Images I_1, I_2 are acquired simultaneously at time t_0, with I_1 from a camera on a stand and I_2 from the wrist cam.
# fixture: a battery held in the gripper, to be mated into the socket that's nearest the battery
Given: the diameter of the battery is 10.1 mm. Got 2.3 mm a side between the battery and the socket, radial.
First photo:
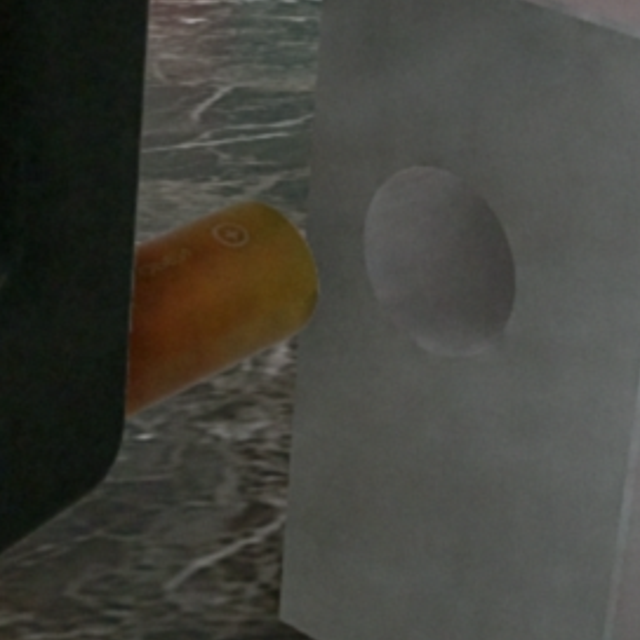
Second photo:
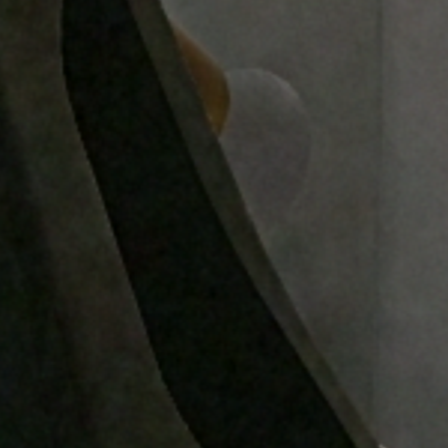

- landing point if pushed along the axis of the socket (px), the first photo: x=408, y=214
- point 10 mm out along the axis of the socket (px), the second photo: x=176, y=108
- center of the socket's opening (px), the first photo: x=437, y=262
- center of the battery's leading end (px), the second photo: x=184, y=121
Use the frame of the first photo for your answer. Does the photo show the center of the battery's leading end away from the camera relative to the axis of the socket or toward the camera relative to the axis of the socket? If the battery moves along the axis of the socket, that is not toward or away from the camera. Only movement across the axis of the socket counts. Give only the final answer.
away
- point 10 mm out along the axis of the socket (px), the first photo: x=346, y=299
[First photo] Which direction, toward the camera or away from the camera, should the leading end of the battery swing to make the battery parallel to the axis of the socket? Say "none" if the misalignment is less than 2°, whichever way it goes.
none
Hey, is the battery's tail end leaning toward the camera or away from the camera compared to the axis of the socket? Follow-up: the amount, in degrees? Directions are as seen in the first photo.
away, 1°
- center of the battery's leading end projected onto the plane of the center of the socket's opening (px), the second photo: x=264, y=186
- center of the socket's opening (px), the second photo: x=233, y=155
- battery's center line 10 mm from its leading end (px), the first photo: x=176, y=309
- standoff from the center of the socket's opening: 14 mm
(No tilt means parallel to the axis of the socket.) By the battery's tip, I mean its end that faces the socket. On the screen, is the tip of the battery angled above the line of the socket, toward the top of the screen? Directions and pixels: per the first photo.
Yes
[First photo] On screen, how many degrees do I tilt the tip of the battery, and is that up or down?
3°, down
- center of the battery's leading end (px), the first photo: x=280, y=262
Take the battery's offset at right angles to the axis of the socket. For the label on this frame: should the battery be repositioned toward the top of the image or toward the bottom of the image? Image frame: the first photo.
Bottom
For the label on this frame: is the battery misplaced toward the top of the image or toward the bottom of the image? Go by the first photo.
Top
